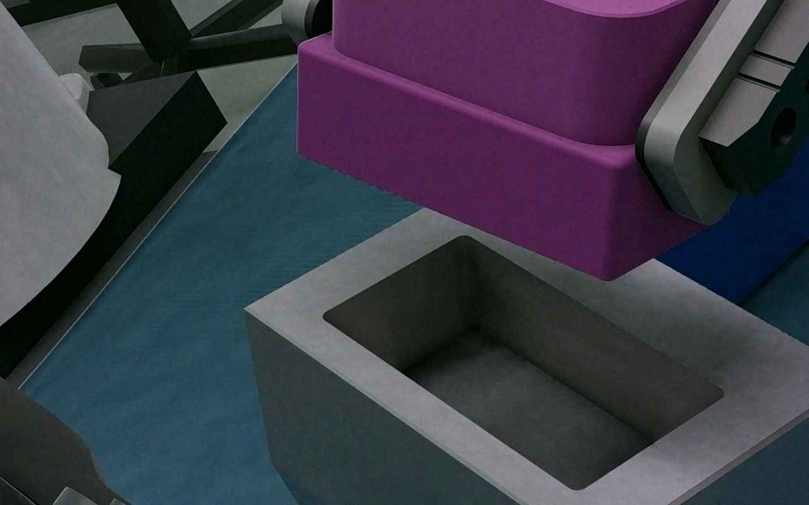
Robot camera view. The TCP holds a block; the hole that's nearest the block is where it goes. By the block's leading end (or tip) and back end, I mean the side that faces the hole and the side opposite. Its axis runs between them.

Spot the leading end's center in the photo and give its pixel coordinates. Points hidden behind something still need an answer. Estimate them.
(508, 184)

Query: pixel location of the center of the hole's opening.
(516, 353)

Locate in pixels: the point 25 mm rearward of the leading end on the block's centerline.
(516, 34)

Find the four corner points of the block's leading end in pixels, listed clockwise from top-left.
(292, 154), (421, 98), (732, 215), (609, 284)

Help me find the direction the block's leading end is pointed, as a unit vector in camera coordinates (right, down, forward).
[-0.03, 0.89, 0.46]

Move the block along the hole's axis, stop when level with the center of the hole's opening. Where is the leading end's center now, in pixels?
(523, 348)

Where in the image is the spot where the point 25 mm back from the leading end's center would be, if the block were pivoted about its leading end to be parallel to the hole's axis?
(495, 45)

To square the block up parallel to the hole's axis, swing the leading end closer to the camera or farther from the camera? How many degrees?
farther, 8°

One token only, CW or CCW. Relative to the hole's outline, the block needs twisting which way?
CW

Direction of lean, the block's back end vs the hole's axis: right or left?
right

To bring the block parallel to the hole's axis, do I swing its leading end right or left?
right

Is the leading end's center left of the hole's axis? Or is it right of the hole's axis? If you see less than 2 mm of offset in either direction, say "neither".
neither

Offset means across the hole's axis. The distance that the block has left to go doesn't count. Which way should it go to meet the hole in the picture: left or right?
Left

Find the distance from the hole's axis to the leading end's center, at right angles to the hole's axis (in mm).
1.7 mm

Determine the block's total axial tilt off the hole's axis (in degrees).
11°
